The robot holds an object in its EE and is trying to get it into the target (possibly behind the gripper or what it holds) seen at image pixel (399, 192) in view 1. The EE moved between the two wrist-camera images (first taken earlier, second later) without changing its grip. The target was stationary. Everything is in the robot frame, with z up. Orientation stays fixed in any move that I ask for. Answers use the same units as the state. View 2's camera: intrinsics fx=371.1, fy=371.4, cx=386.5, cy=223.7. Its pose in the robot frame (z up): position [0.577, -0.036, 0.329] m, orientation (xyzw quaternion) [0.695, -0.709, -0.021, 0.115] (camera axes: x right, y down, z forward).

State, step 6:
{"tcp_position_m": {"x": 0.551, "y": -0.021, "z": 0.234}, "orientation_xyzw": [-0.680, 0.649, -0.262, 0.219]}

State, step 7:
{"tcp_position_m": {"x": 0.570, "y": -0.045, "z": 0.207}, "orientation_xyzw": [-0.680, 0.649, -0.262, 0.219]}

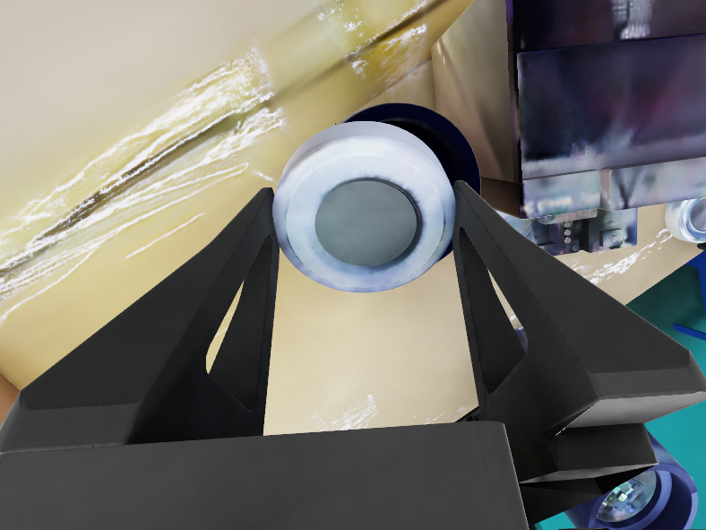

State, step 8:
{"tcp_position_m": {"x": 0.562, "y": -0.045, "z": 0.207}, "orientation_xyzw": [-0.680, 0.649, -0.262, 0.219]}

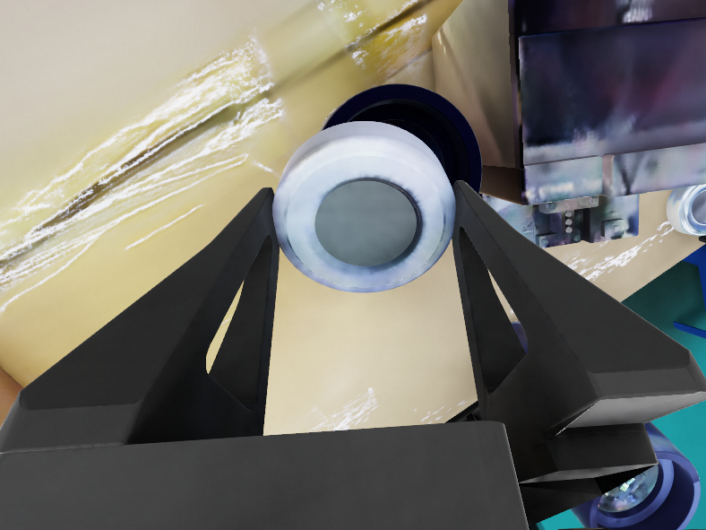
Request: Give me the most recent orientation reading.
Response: [-0.680, 0.649, -0.262, 0.219]
